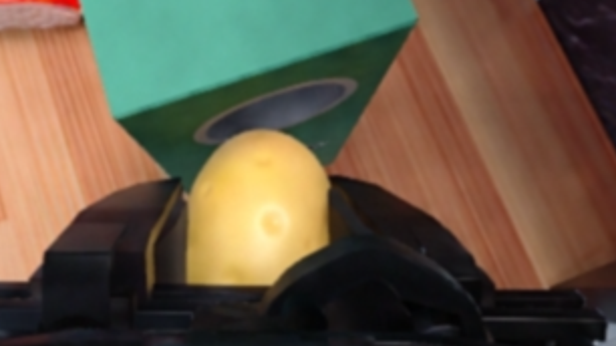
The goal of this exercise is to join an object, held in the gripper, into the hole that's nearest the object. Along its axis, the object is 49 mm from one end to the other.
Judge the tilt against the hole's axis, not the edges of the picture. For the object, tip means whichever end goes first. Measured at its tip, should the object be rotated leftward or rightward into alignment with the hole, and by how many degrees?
Leftward, 21.6°
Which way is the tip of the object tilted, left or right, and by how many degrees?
Right, 21.6 degrees
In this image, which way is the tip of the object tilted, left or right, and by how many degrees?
Right, 21.6 degrees
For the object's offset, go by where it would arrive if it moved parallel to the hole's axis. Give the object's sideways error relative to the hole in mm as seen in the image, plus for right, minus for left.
-3.2 mm
